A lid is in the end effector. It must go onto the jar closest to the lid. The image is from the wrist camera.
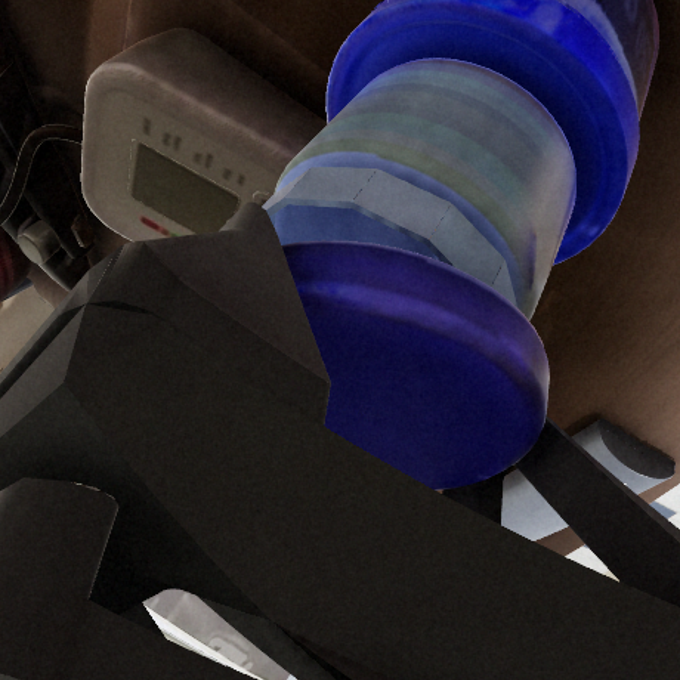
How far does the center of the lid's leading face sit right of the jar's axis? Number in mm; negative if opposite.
+6.3
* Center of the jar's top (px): (361,312)
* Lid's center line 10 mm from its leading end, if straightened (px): (350,394)
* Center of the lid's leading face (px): (377,353)
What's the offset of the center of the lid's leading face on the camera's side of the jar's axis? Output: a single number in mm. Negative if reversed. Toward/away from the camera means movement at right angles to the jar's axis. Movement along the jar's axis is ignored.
+4.1
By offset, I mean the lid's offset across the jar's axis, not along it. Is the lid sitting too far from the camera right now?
No
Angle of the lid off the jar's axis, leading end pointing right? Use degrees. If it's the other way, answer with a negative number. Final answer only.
-14
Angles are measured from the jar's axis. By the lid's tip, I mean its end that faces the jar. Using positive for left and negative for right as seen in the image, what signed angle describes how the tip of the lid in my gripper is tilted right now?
14°
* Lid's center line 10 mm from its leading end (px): (365,399)
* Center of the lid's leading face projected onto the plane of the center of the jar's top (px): (398,320)
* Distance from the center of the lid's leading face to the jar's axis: 7.5 mm
